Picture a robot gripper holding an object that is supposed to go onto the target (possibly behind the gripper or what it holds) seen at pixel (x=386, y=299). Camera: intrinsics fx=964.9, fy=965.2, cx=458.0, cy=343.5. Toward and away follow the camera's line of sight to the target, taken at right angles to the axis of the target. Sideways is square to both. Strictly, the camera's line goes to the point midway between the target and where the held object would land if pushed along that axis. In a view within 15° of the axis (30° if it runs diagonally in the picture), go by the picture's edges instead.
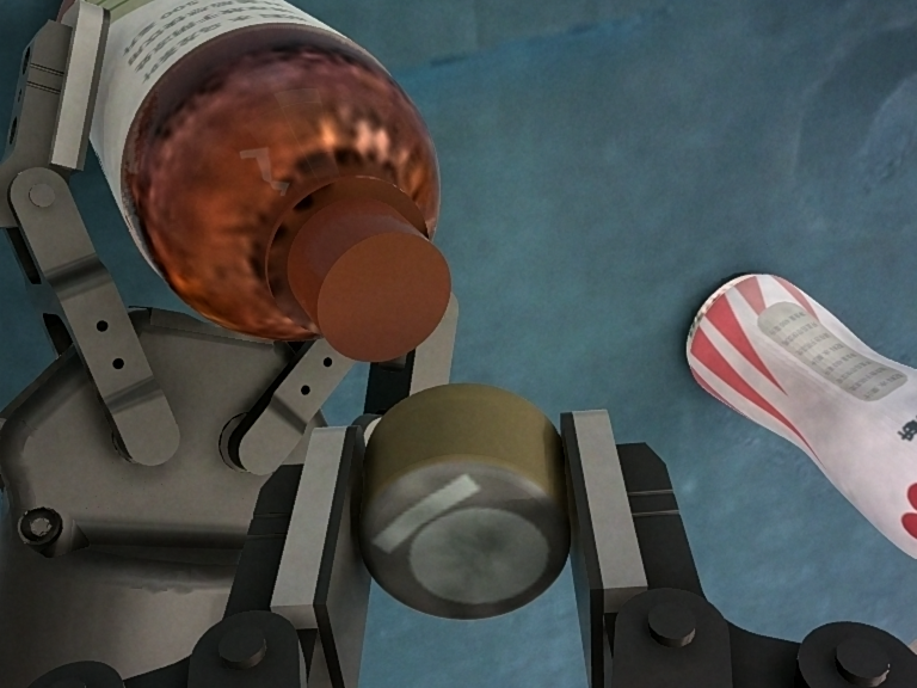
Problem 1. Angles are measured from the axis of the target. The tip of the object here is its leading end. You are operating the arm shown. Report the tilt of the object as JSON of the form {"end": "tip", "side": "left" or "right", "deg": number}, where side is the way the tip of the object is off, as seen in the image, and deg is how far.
{"end": "tip", "side": "right", "deg": 22}

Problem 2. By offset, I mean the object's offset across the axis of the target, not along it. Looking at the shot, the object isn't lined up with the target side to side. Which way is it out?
Left

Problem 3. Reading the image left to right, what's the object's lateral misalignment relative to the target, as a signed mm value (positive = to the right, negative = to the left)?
-7.4 mm

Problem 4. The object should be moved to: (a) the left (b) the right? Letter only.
b

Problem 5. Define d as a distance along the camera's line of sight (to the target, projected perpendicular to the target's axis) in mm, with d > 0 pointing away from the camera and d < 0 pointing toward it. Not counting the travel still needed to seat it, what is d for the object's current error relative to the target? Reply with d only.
9.3

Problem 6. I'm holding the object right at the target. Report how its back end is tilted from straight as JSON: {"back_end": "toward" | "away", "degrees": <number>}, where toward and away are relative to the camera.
{"back_end": "toward", "degrees": 16}

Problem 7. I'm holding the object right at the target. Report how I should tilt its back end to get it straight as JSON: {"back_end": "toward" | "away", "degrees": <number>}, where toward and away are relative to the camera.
{"back_end": "away", "degrees": 16}

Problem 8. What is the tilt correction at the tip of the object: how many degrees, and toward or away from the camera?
16° toward the camera
